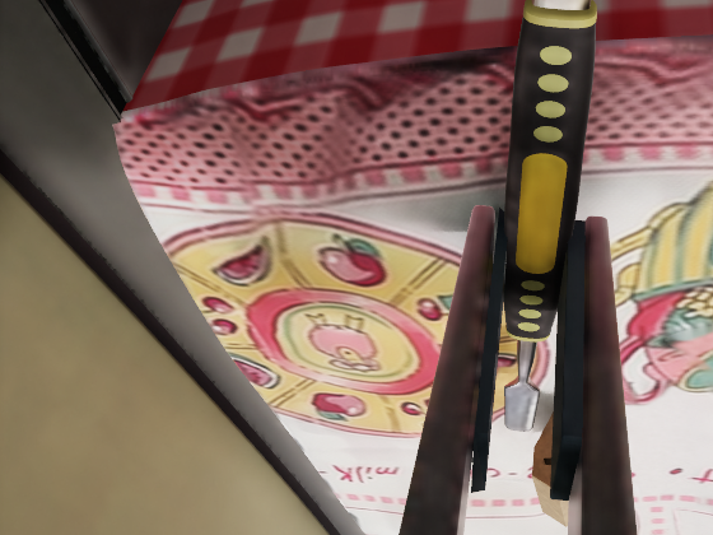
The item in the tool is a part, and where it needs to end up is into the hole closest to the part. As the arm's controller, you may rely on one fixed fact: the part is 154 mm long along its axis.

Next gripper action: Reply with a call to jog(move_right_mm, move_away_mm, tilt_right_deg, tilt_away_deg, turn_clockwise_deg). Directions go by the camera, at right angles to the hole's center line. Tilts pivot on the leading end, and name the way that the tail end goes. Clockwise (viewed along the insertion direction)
jog(7.8, -5.1, -10, 3, 0)
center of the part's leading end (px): (518, 430)
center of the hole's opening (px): (558, 461)
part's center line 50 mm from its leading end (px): (529, 318)
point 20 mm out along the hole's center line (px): (549, 424)
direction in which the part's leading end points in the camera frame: [-0.02, 0.68, 0.73]
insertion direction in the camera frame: [0.17, 0.69, 0.71]
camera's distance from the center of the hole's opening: 22.0 cm
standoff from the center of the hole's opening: 11.6 mm
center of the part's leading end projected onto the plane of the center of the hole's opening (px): (524, 451)
